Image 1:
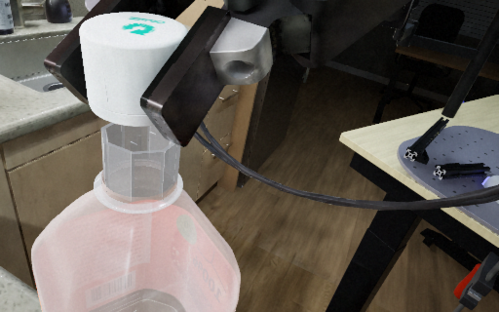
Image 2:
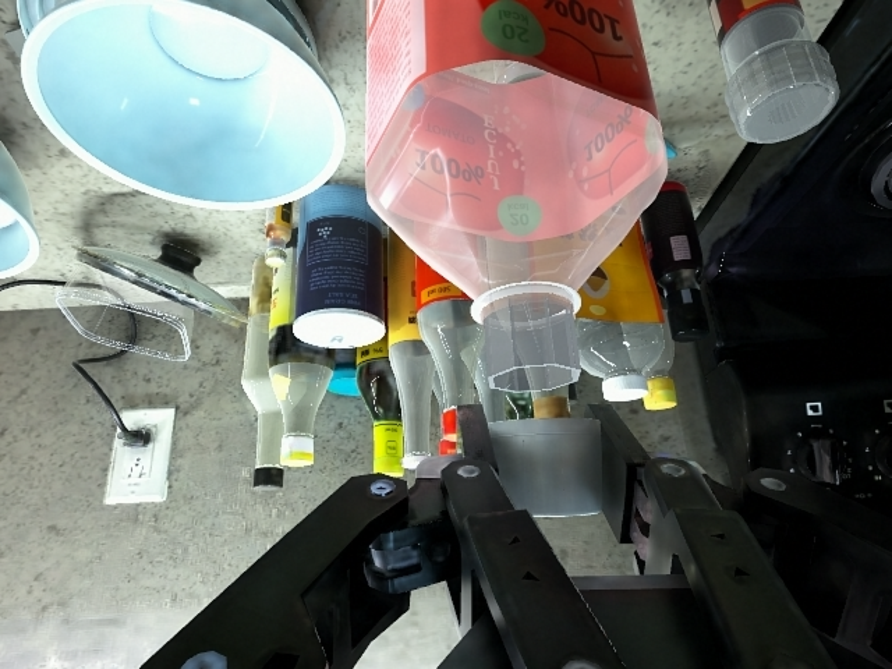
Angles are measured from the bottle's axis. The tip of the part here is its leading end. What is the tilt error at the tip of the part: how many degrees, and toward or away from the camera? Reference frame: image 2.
7.3° toward the camera
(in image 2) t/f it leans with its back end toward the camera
false
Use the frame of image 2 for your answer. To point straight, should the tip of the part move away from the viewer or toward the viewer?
away
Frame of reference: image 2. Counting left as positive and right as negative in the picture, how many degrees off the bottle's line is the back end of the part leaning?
2.2°
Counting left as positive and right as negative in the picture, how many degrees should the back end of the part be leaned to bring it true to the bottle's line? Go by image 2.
-2.2°
